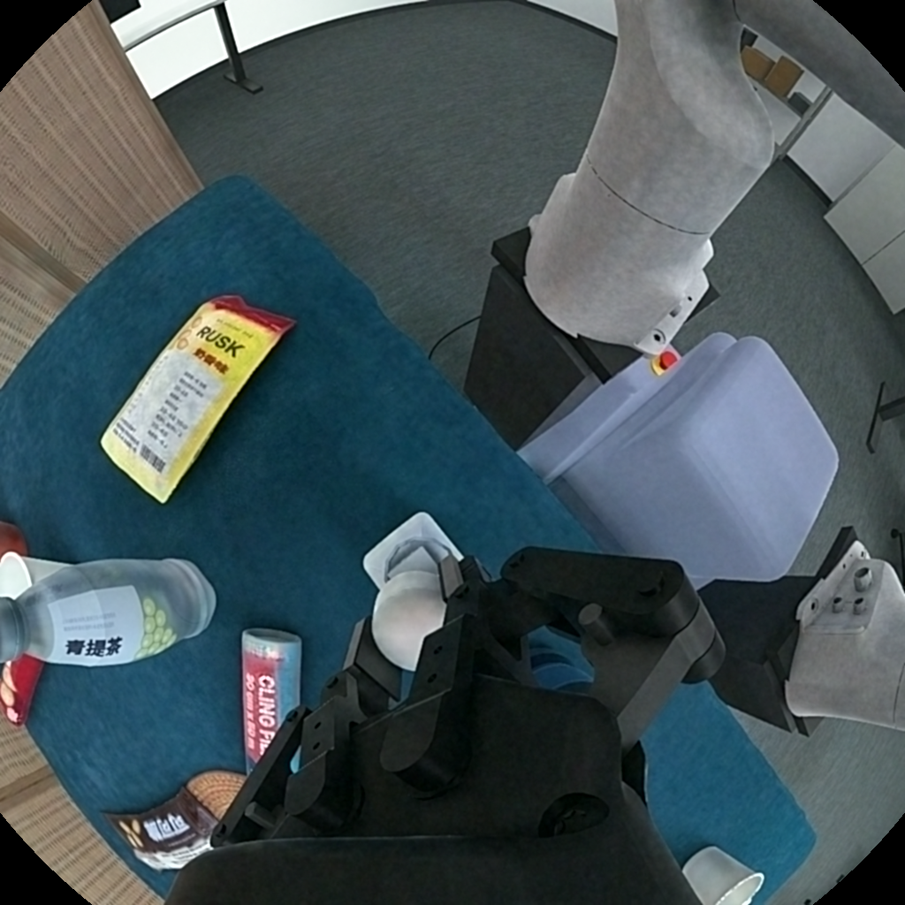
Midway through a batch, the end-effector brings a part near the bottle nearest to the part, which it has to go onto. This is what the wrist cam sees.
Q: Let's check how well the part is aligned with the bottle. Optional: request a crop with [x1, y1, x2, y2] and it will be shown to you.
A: [300, 500, 530, 730]
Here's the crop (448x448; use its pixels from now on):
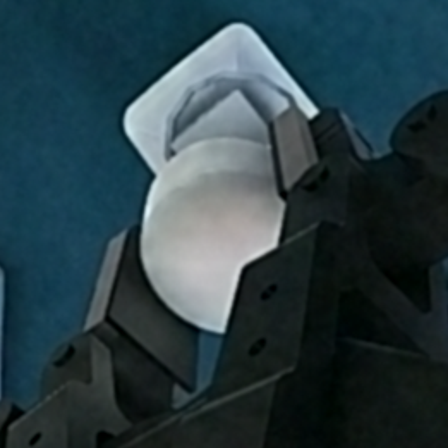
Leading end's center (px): (232, 219)
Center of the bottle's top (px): (236, 144)
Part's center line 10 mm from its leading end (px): (233, 244)
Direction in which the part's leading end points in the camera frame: [-0.09, -0.11, 0.99]

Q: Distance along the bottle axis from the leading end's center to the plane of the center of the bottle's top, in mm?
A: Can't tell exactly when looking along the axis: probably 5 to 23 mm. A side view would settle it.
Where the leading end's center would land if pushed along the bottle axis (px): (233, 208)
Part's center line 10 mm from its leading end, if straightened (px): (231, 228)
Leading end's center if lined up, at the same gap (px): (235, 149)

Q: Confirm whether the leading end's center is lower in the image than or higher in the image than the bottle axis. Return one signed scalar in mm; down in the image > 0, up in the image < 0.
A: 14.2

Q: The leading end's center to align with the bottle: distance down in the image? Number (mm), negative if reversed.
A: -14.2

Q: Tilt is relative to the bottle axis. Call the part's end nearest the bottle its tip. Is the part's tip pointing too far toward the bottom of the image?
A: No

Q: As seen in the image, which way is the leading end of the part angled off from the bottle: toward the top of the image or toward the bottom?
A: top

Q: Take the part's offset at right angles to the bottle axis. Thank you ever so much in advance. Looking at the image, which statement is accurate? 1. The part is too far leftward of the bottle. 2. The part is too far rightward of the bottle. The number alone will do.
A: 1
